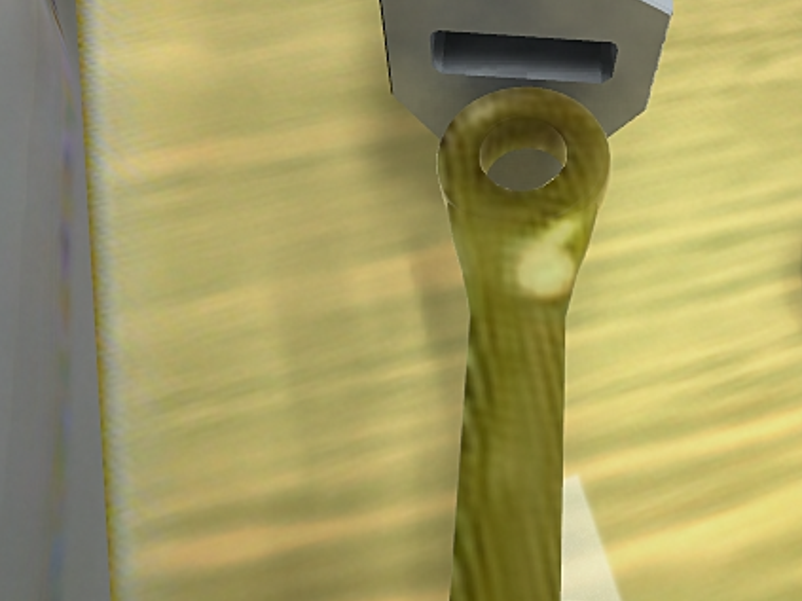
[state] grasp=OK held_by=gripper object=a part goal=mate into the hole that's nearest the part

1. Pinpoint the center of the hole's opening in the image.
(523, 57)

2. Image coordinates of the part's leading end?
(527, 99)

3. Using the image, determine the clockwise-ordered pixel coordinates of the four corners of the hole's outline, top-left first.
(429, 29), (619, 42), (610, 83), (432, 72)

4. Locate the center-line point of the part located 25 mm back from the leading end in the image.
(521, 257)

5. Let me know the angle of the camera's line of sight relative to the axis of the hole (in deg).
51.1

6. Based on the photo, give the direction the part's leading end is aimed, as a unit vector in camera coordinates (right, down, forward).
[-0.01, -0.86, 0.52]

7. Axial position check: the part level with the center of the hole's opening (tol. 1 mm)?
yes

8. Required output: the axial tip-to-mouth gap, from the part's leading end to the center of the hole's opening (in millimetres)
0

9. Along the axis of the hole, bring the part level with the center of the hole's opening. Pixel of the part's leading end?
(527, 96)

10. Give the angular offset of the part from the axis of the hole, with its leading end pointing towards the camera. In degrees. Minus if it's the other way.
-1.1

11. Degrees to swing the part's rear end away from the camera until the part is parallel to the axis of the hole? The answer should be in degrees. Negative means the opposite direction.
1.1

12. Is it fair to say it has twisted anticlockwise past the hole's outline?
Yes

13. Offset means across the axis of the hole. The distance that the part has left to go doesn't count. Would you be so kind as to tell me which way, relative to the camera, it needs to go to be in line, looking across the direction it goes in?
Toward the camera
